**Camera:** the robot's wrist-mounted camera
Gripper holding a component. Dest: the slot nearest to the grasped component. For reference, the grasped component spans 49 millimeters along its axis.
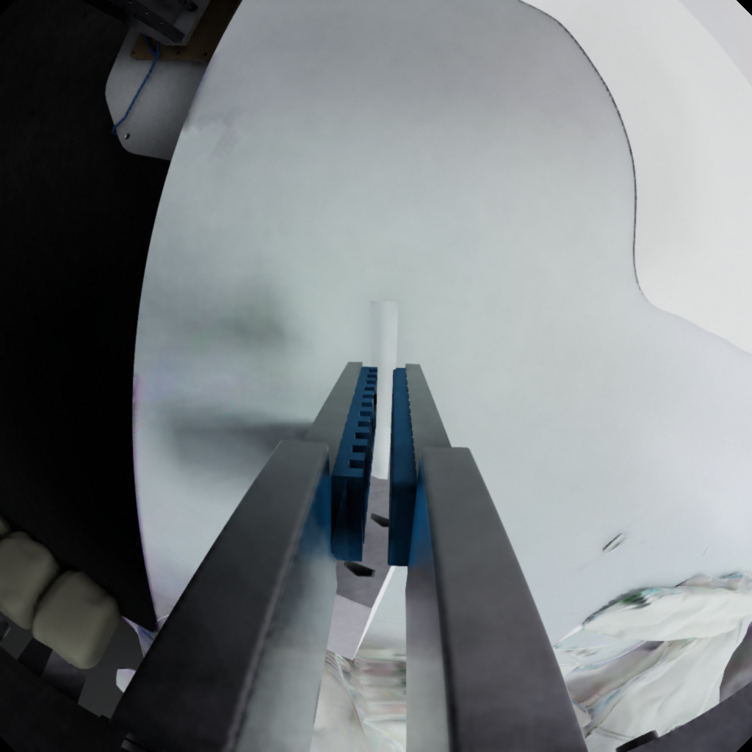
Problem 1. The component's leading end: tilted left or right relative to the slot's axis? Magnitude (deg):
right, 10°
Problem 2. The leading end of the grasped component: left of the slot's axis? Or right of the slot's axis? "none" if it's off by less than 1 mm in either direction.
left
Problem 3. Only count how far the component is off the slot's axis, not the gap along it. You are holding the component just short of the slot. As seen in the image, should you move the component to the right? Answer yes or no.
Yes
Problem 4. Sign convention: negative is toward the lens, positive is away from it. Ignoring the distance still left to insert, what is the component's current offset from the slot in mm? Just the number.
1.4
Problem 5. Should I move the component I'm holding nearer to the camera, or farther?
I should move it nearer.
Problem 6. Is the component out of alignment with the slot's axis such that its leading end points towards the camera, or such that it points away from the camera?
towards
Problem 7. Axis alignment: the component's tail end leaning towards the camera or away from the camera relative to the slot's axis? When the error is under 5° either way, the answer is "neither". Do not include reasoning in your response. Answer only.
neither
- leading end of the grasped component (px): (379, 477)
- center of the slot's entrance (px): (383, 522)
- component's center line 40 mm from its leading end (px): (382, 336)
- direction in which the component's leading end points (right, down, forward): [-0.02, 0.94, 0.33]
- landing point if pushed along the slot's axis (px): (370, 515)
